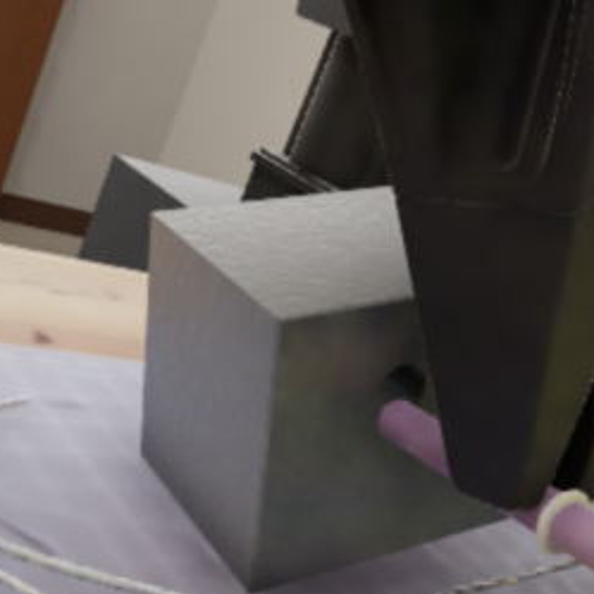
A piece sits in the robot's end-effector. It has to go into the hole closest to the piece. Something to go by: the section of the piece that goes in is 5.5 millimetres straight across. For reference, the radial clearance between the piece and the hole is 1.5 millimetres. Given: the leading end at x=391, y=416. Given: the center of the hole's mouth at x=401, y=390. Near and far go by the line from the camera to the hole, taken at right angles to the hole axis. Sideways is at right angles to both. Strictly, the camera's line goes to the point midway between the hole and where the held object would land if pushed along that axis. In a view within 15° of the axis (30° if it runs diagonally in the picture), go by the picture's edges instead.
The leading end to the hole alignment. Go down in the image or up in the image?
up

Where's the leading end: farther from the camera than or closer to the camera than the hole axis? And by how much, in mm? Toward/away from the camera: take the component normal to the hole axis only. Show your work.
Leading end at x=391, y=416, hole at x=401, y=390
Gap along the axis ≈ 4.4 mm
Pushed straight in, it lands at x=372, y=401
Its miss has a component of 15.1 px closer to the camera
Scale that way ≈ 4.9 px/mm
Offset = 15.1 / 4.9 = 3.1 mm
Final answer: 3.1 mm closer

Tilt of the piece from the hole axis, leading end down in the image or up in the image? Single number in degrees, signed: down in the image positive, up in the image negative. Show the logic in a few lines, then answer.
Leading end at x=391, y=416
30 mm back along its center line: x=551, y=514
If it were straight, that would be at x=540, y=542
The difference has a component of 28.3 px up in the image
At about 8.74 px/mm, that's 28.3 / 8.74 = 3.2 mm
Its rear end leans asin(3.2 / 30) = 6° that way, so its leading end points down in the image
Final answer: 6

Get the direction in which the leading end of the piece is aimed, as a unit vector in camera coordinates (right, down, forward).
[-0.51, -0.32, 0.80]

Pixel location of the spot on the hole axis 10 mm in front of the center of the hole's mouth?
x=444, y=425

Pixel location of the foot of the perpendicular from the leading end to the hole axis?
x=419, y=405

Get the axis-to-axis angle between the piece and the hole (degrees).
7
